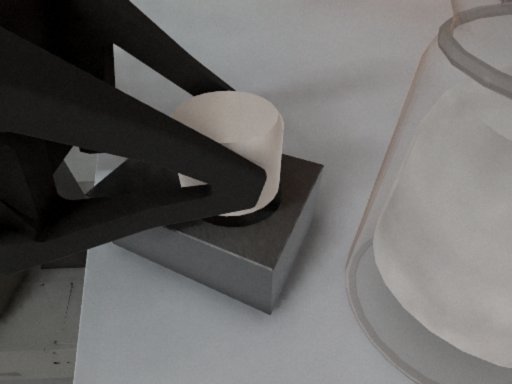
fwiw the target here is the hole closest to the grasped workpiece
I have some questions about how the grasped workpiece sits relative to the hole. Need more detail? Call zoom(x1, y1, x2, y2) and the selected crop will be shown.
zoom(130, 90, 360, 320)
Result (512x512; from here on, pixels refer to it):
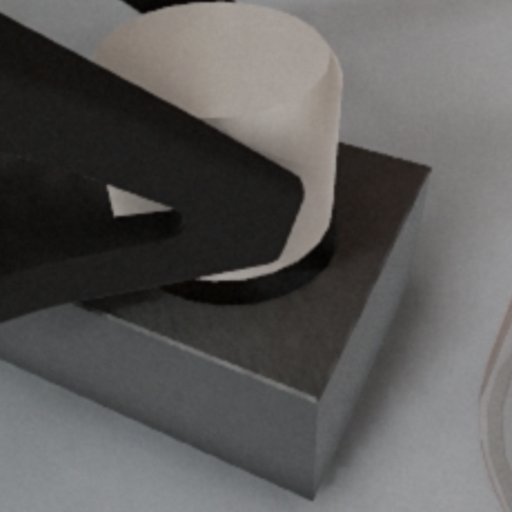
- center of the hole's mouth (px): [231, 223]
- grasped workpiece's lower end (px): [223, 202]
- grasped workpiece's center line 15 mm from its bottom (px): [216, 132]
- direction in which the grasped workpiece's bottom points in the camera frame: [0.01, 0.72, 0.70]
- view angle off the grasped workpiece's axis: 48.1°
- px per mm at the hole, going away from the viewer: 3.5
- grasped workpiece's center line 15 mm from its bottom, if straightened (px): [216, 133]
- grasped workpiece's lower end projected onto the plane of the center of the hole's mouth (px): [228, 257]
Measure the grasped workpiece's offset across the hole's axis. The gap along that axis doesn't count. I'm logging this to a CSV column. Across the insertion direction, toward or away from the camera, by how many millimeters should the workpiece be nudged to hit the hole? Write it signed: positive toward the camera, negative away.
-9.0
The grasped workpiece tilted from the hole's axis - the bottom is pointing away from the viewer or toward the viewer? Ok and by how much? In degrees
0.9° toward
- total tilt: 0.9°
